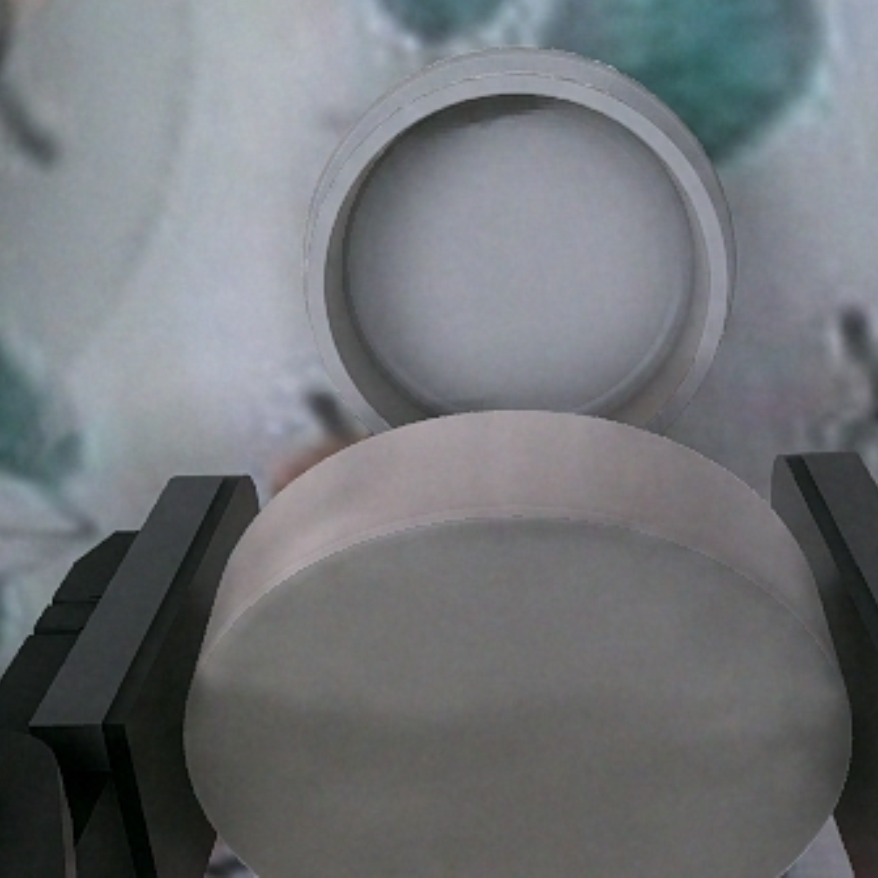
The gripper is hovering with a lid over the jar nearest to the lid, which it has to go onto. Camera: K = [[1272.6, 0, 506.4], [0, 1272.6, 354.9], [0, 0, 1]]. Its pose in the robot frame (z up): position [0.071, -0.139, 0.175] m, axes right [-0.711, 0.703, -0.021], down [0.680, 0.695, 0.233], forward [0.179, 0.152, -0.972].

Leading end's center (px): (517, 654)
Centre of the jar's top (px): (516, 290)
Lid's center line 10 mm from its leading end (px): (517, 749)
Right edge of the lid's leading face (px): (817, 662)
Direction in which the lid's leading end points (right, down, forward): [0.01, -0.54, 0.84]
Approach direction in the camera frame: [0.02, -0.23, 0.97]
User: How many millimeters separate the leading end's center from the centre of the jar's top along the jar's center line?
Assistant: Unclear from nearly end-on: roughly 17 to 31 mm. A side view would settle it.
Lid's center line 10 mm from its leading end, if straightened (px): (515, 715)
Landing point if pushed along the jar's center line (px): (520, 532)
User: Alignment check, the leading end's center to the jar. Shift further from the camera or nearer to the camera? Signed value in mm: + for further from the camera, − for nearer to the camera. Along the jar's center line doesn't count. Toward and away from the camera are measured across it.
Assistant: -26.0
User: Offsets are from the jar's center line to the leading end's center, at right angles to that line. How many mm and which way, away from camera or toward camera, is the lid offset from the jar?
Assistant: 26.0 mm away from the camera.
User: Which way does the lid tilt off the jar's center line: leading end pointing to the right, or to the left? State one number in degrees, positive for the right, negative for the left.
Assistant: -2
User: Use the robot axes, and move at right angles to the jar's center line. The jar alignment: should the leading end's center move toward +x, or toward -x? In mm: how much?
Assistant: 17.9 mm -x
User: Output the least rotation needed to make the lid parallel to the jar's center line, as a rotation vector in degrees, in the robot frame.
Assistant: [14, -13, 0]
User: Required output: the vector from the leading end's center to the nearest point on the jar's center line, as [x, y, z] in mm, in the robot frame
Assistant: [-17.9, -18.9, 0.0]
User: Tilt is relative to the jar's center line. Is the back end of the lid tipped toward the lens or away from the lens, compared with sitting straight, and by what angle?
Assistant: Away from the lens, 19°
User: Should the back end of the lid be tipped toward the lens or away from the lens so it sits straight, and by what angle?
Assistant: Toward the lens, 19°
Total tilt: 19 degrees
